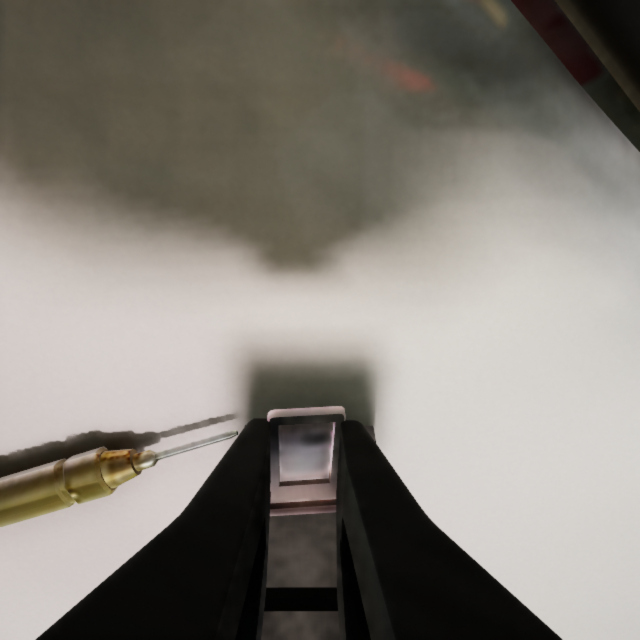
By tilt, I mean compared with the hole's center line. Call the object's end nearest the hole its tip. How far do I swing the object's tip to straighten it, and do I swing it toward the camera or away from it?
2°, toward the camera
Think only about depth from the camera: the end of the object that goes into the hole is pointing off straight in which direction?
Away from the camera
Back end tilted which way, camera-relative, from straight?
Toward the camera.
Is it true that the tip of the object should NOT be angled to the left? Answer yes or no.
no
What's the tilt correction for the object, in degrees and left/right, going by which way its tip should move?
3° left
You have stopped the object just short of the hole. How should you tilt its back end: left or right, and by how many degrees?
Right, 3°
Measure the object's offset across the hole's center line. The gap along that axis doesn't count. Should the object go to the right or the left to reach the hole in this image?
The right
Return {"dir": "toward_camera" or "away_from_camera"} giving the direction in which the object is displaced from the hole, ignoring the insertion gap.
{"dir": "away_from_camera"}
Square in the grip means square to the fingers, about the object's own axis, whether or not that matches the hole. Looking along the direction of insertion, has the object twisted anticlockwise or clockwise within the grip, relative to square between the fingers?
anticlockwise
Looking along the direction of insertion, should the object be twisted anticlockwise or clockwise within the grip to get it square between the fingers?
clockwise
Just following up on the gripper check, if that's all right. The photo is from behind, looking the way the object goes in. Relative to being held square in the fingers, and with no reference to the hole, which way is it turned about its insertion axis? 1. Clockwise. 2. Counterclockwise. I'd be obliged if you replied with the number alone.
2
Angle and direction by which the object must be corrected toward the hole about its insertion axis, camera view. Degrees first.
2° clockwise
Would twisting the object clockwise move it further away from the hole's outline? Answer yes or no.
No
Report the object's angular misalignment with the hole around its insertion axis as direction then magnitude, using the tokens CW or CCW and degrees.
CCW 2
